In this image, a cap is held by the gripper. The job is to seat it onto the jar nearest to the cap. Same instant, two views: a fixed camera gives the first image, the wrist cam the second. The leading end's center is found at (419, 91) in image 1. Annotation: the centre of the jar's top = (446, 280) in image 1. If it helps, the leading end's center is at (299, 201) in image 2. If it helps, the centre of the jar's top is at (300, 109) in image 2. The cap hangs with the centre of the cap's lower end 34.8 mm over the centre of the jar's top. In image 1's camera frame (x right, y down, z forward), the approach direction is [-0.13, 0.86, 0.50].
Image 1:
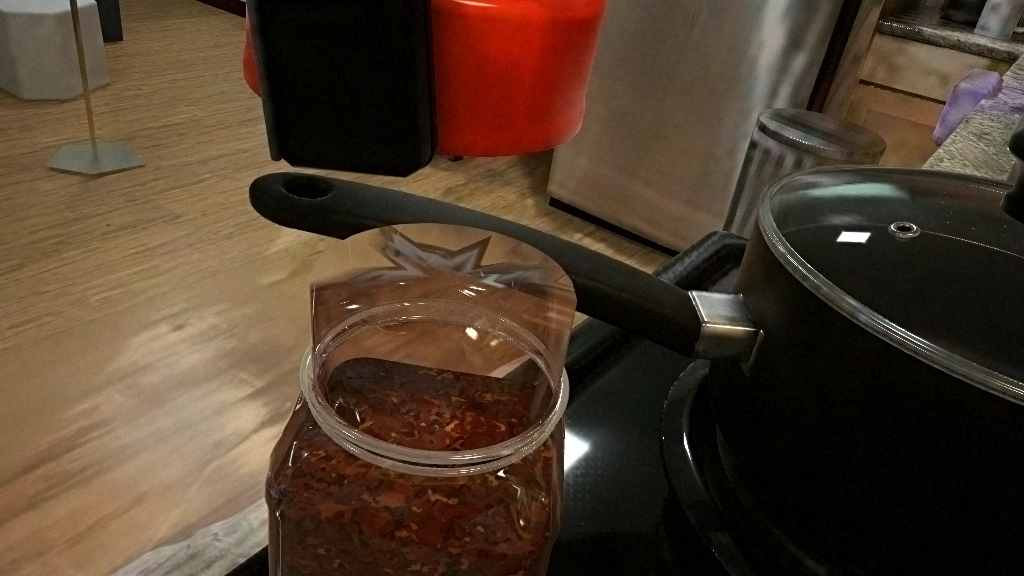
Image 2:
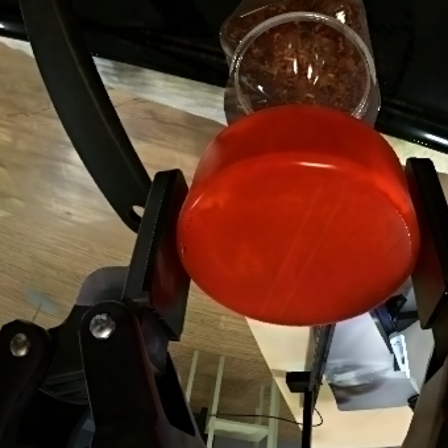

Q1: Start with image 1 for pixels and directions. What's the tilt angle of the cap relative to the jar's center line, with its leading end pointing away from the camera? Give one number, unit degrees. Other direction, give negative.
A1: +1.0

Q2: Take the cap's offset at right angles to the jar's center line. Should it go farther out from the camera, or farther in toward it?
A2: Farther in toward the camera, 2.4 mm.

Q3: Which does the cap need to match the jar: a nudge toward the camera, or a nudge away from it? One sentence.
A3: It needs a nudge toward the camera.

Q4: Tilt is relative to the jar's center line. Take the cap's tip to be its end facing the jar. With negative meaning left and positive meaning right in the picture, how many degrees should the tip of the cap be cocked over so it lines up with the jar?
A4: 2.1°

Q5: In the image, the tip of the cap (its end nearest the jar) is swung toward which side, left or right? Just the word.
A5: left

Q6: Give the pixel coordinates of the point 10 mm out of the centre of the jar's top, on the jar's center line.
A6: (452, 233)

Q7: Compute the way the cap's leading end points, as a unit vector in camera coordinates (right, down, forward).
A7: [-0.17, 0.84, 0.51]

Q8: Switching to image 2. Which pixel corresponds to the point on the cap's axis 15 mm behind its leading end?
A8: (297, 241)

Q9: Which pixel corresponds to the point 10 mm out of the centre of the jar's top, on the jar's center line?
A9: (299, 125)

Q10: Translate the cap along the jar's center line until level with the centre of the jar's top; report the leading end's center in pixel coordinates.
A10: (302, 131)

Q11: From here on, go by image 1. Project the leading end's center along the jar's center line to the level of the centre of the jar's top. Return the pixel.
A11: (405, 270)

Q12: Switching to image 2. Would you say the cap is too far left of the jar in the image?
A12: No

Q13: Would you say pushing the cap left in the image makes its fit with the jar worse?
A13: No

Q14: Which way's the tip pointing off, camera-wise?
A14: Away from the camera.
